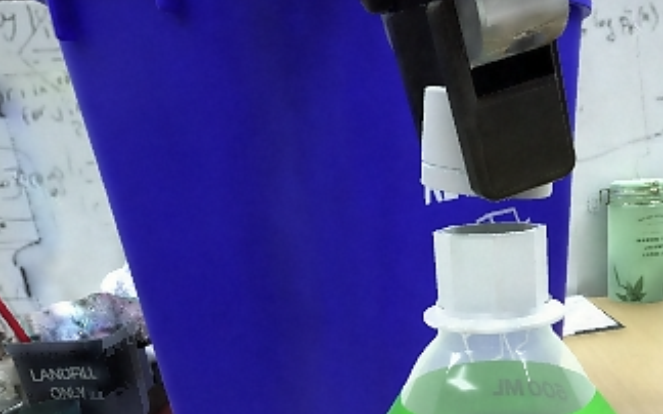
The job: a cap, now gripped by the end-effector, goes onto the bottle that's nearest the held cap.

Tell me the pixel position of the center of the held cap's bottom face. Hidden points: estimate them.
[486, 188]

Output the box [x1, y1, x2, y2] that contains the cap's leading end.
[421, 178, 550, 200]

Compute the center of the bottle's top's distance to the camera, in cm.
14.4 cm

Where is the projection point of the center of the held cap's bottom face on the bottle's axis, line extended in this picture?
[488, 190]

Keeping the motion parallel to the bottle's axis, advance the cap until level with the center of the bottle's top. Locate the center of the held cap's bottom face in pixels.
[488, 224]

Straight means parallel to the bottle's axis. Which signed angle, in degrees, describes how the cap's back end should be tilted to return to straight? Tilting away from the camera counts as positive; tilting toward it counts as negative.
+5°

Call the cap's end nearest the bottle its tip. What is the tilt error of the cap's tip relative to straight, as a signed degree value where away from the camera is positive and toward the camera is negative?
+5°

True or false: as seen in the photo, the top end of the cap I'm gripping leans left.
False

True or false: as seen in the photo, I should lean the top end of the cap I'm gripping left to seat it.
True

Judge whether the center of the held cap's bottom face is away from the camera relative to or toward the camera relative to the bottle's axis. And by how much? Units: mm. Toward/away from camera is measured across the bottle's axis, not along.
Can't tell exactly from this view: somewhere between 1 mm away and 17 mm away. A closer look or another angle would help.
